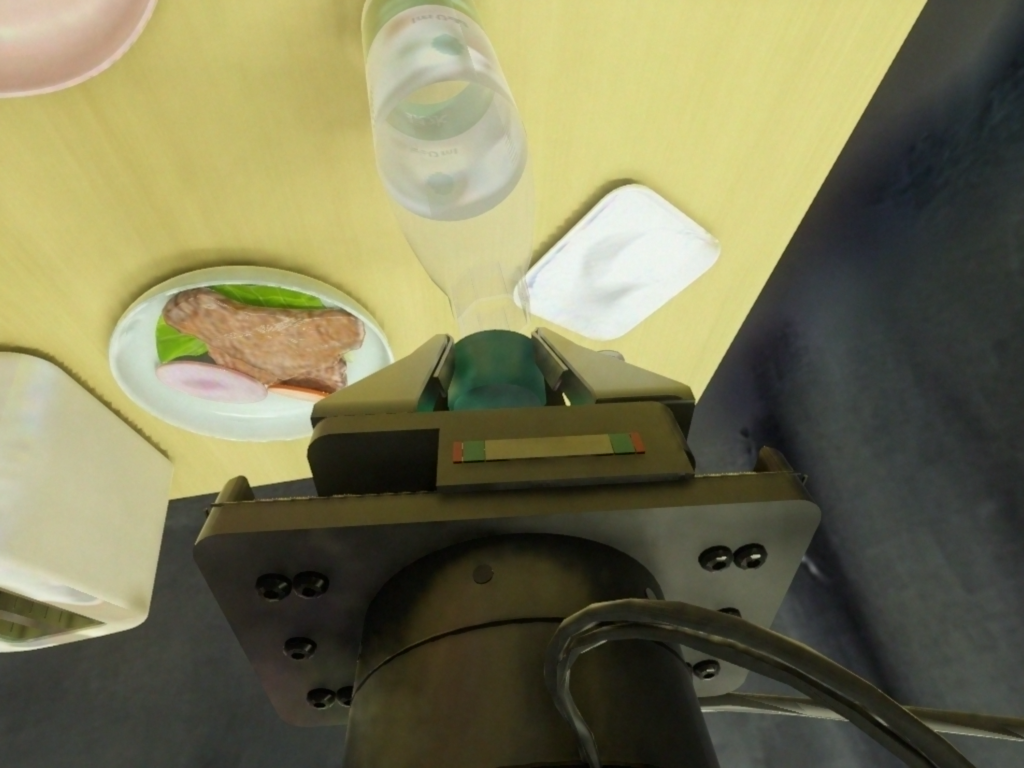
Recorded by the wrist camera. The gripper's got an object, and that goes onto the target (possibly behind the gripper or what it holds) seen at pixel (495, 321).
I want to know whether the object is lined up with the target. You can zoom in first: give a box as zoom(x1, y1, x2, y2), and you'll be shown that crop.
zoom(390, 250, 570, 430)
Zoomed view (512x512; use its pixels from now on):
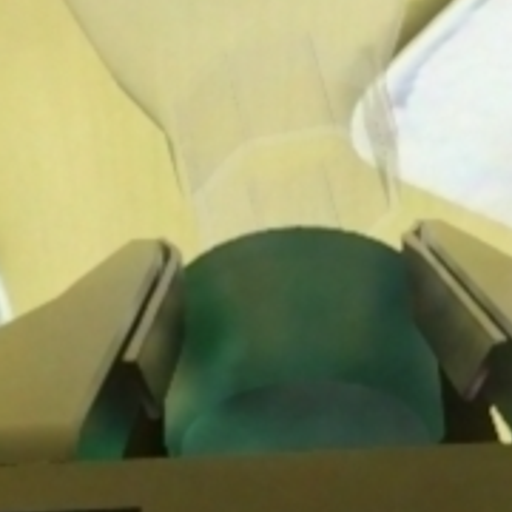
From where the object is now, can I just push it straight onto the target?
Not yet. Tilt the object's back end 9 degrees right and 2 degrees away from the camera, pivoting on its leading end. Move the object 3.2 mm right and 10.3 mm toward the camera. Then slide it straight on.
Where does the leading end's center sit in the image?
(299, 317)
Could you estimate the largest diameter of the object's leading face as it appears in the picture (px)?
278
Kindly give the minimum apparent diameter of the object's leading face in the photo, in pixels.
172
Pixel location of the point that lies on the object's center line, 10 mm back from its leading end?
(302, 388)
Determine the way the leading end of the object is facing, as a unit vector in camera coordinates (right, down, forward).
[-0.05, -0.81, 0.59]
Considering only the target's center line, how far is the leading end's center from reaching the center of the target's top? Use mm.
7.8 mm
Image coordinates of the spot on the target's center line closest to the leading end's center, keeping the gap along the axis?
(313, 255)
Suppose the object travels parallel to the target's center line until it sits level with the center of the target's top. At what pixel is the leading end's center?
(287, 266)
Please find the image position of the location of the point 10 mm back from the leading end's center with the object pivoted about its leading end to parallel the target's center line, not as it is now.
(316, 387)
